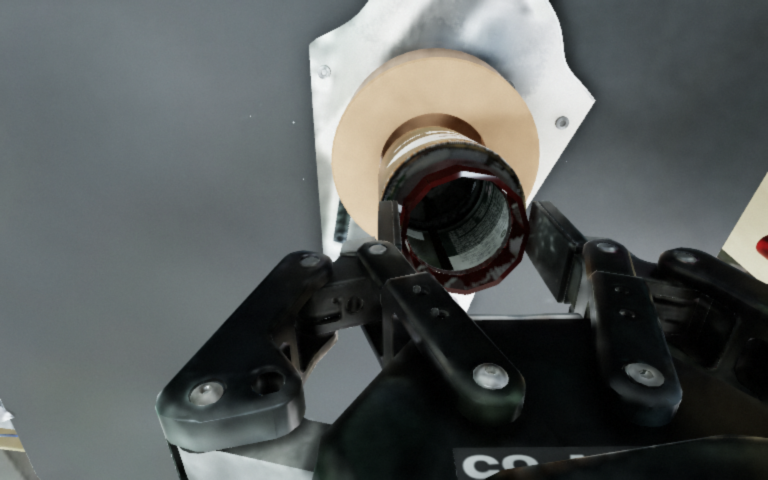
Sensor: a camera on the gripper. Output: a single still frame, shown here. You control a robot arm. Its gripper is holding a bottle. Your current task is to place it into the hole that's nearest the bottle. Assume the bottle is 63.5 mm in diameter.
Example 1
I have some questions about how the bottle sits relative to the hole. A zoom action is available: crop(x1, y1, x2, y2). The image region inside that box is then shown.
crop(320, 40, 620, 340)
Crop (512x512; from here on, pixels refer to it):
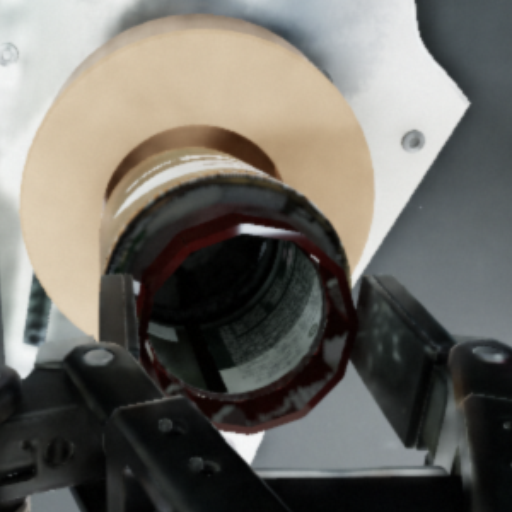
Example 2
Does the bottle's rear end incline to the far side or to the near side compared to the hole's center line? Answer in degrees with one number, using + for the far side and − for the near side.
-10.5
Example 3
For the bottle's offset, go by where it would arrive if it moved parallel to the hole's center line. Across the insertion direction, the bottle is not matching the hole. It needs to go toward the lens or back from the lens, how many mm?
Toward the lens, 4.2 mm.
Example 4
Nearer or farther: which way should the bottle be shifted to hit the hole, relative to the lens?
Nearer
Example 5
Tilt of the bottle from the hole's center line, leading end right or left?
left
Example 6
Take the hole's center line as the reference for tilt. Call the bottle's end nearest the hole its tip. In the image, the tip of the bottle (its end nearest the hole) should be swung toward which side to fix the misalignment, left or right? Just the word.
right
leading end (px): (187, 236)
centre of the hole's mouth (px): (194, 218)
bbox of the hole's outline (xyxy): [101, 124, 287, 300]
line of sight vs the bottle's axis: 12.8°
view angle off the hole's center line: 20.8°
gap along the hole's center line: 6.2 mm
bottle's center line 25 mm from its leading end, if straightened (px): (189, 264)
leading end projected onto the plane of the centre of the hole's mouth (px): (186, 230)
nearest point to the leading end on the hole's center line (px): (194, 224)
